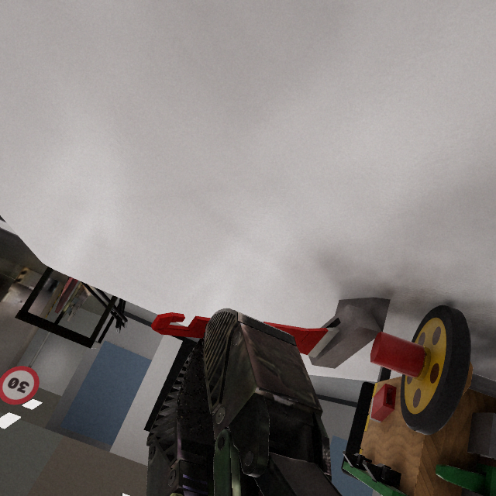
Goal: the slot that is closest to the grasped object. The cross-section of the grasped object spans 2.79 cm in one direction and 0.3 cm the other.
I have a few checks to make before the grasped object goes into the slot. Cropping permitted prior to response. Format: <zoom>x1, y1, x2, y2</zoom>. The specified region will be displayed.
<zoom>250, 280, 350, 380</zoom>
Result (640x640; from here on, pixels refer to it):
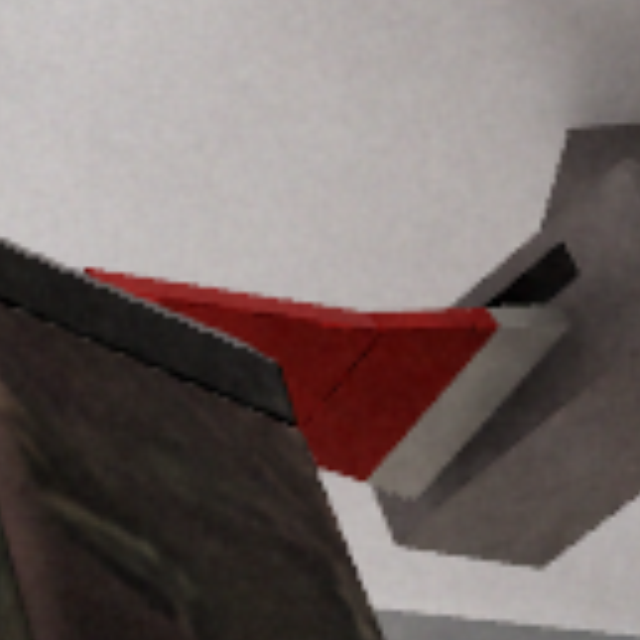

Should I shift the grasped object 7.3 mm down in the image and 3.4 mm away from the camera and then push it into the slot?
Not yet. That move goes the wrong way. Tilt the grasped object's back end 3 degrees up in the image and 8 degrees away from the camera, pivoting on its leading end. Roll it 11 degrees clockwise, as seen from its back end. Shift the grasped object 7.3 mm up in the image and 3.4 mm away from the camera. Then push it straight in.

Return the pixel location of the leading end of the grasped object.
(485, 403)

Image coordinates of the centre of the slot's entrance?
(479, 334)

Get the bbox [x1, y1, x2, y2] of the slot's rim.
[384, 239, 580, 425]

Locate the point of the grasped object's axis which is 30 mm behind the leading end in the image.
(321, 383)

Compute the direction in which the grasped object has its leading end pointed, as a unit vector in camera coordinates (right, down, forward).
[0.69, 0.24, 0.68]

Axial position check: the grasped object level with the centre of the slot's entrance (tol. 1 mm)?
Yes

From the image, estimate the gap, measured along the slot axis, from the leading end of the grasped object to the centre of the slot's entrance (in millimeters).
1.0 mm

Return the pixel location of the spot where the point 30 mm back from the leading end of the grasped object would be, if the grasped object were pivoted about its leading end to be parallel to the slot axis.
(294, 363)

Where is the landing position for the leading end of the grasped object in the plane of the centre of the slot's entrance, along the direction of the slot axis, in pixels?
(491, 404)

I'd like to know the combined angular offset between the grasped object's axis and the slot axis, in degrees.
8 degrees
